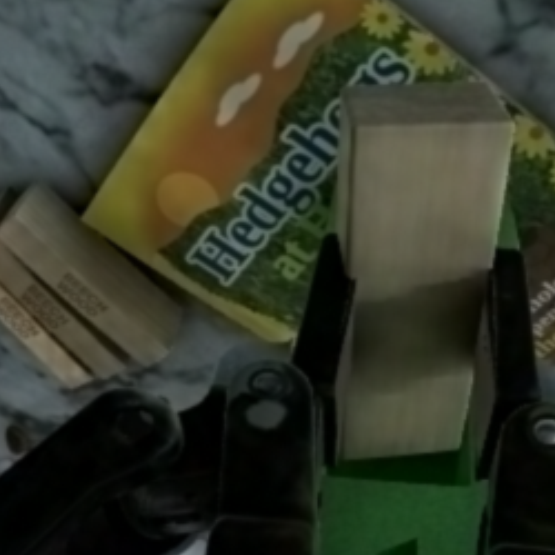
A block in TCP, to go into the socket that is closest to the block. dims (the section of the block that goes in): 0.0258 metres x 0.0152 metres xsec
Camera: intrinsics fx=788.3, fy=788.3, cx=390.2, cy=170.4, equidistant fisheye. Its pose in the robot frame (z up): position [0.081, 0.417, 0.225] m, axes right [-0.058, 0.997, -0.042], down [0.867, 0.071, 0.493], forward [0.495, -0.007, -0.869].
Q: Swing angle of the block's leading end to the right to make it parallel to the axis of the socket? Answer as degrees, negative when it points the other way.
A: -1

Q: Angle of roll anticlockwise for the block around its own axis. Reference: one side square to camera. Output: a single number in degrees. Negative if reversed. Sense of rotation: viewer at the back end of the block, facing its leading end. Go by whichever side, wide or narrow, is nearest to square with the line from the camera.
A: +12

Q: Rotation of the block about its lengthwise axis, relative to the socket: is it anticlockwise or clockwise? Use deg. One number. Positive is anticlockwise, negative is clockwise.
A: +12

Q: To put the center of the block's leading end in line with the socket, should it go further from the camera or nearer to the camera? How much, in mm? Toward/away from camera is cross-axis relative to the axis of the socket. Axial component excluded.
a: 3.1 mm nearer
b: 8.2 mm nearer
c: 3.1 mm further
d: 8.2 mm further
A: a

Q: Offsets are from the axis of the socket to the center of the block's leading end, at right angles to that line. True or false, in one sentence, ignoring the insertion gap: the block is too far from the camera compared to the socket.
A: True, it is too far from the camera.

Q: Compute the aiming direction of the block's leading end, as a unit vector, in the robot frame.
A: [1.00, 0.02, 0.00]

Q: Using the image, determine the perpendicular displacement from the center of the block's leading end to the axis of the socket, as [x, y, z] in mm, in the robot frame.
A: [0.0, 0.3, 3.1]

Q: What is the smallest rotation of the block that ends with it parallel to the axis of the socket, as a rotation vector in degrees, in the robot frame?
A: [0, 0, -1]

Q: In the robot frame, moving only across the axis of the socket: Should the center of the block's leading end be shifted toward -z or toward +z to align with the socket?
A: +z

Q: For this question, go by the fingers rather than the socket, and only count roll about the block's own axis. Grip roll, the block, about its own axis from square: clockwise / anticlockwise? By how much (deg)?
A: Anticlockwise, 13°
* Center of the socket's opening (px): (395, 444)
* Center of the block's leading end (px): (394, 431)
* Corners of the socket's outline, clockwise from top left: (326, 403), (468, 413), (470, 486), (315, 476)
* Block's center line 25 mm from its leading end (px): (400, 346)
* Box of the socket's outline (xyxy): [315, 403, 470, 486]
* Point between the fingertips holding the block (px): (418, 280)
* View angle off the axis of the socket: 41°
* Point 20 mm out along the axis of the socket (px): (401, 377)
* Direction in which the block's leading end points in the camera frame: [-0.04, 0.87, 0.50]
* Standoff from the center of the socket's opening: 0.5 mm
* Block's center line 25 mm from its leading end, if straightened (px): (402, 346)
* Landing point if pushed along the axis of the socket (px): (394, 433)
